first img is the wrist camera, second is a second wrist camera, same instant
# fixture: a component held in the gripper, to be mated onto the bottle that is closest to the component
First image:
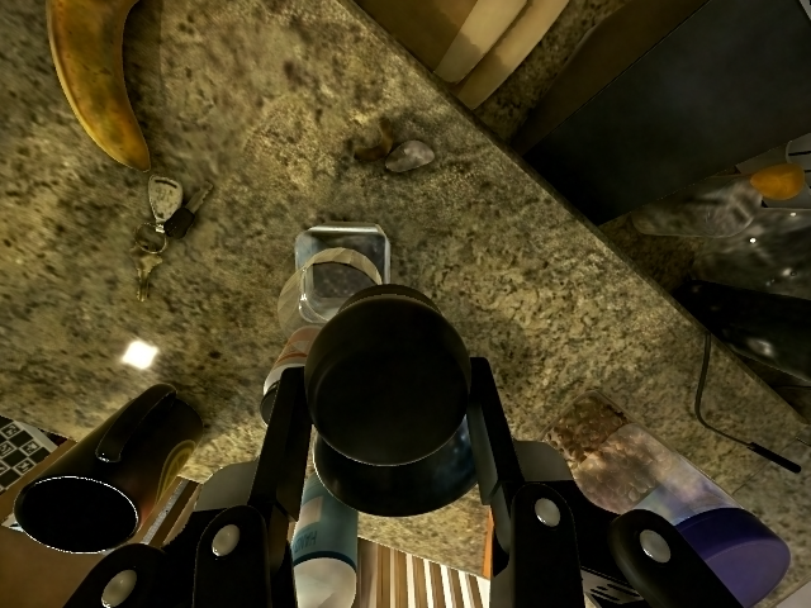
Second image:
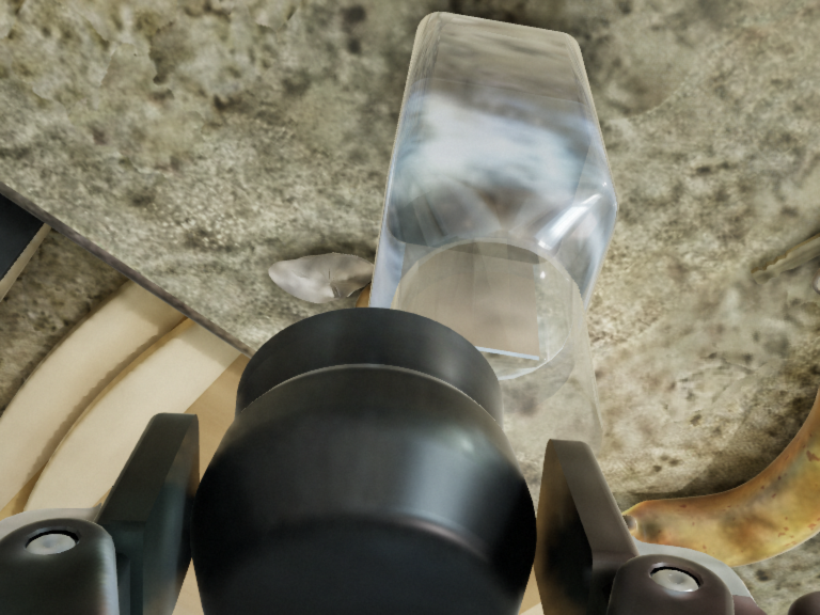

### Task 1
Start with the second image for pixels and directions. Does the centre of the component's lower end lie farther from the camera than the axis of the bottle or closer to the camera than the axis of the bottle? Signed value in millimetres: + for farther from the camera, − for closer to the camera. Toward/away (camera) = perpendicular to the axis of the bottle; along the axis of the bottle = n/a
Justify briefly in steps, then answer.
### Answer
The second image: leading end at [370, 413], bottle at [486, 444]
The first image: leading end at [389, 339], bottle at [333, 315]
Let g be the gap along the axis, d the offset away from the second image's camera, and s the offset to the right in the second image
s ≈ -21.8 mm
In the second image it looks -5.2 mm out along the axis: 0.7 g + 0.71 d + 0.07 s = -5.2
In the first image it looks 3.5 mm out along the axis: 0.37 g - 0.85 d + 0.37 s = 3.5
Solving: g = 5.9 mm, d = -11.0 mm
Answer: -11.0
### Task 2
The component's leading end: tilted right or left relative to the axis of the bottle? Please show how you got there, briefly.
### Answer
Leading end at [370, 413]
30 mm back along its center line: [363, 550]
If it were straight, that would be at [348, 549]
The difference has a component of 15.1 px right
At about 6.61 px/mm, that's 15.1 / 6.61 = 2.3 mm
Its rear end leans asin(2.3 / 30) = 4° that way, so its leading end points left
Answer: Left
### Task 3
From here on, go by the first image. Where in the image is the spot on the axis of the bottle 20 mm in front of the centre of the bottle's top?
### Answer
[326, 335]
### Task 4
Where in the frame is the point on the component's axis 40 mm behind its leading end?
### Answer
[388, 402]
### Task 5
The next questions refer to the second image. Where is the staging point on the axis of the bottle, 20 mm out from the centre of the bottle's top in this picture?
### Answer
[486, 527]
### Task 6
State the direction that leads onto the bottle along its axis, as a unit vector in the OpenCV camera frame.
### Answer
[0.07, -0.58, 0.81]
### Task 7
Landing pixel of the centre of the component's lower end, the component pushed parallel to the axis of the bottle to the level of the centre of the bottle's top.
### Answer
[373, 392]
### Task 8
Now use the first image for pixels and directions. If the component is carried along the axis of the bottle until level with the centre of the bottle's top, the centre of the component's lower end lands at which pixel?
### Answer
[388, 334]
